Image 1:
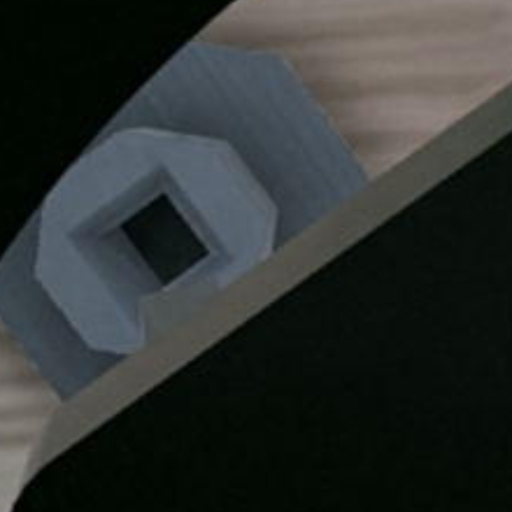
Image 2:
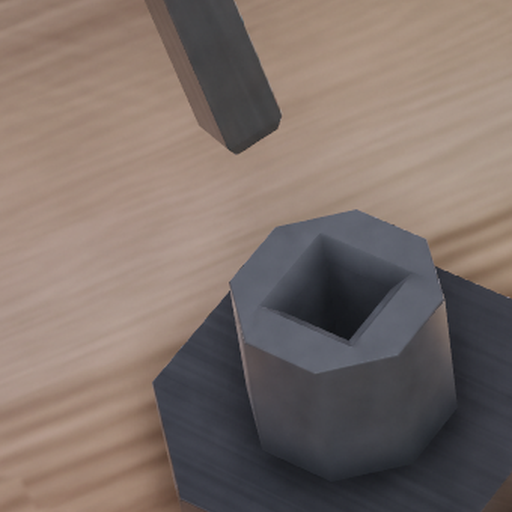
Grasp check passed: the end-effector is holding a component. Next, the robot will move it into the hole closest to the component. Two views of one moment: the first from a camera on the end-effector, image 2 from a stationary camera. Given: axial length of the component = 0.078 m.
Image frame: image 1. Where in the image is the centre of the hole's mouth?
(150, 247)
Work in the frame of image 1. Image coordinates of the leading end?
(186, 316)
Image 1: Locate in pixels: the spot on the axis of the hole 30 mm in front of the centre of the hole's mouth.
(108, 274)
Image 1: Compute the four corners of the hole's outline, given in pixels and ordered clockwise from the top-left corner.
(72, 235), (161, 169), (228, 259), (139, 324)
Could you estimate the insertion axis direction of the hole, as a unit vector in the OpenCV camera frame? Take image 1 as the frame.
[-0.04, -0.12, 0.99]
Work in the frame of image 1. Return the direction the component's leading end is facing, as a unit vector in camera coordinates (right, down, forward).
[-0.19, -0.35, 0.92]
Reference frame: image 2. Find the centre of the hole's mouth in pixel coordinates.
(335, 289)
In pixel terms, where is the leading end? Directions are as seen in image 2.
(246, 133)
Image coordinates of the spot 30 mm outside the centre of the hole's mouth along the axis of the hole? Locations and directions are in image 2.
(310, 114)
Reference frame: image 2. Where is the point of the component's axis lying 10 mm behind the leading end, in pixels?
(217, 65)
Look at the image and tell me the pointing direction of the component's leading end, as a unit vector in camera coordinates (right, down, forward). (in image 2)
[0.33, 0.75, 0.58]
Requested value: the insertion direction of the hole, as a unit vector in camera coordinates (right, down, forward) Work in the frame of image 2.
[0.11, 0.67, 0.74]
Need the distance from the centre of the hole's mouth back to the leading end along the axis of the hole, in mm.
25.7
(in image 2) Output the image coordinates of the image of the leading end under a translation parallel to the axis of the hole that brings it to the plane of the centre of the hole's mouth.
(270, 281)
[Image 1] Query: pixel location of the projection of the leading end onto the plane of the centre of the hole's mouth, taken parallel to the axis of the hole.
(212, 288)
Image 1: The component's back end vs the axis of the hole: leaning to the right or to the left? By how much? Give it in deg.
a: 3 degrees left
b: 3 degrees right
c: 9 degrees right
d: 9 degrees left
c
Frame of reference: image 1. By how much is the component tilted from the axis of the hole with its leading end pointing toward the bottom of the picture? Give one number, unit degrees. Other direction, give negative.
-13
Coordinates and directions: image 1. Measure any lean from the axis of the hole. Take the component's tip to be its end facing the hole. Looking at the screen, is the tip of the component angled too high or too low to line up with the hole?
Too high
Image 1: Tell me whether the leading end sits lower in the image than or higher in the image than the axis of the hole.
lower
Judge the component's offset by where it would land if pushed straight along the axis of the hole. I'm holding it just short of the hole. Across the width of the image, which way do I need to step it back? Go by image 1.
To the left.
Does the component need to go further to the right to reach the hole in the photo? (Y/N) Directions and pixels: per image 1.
N
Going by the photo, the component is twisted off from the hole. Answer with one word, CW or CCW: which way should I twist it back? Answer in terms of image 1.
CCW
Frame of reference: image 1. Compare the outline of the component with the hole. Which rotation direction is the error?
Clockwise
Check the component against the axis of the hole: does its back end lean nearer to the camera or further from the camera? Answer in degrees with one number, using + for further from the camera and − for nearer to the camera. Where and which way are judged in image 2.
+11
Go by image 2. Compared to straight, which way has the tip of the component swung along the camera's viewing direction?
Toward the camera
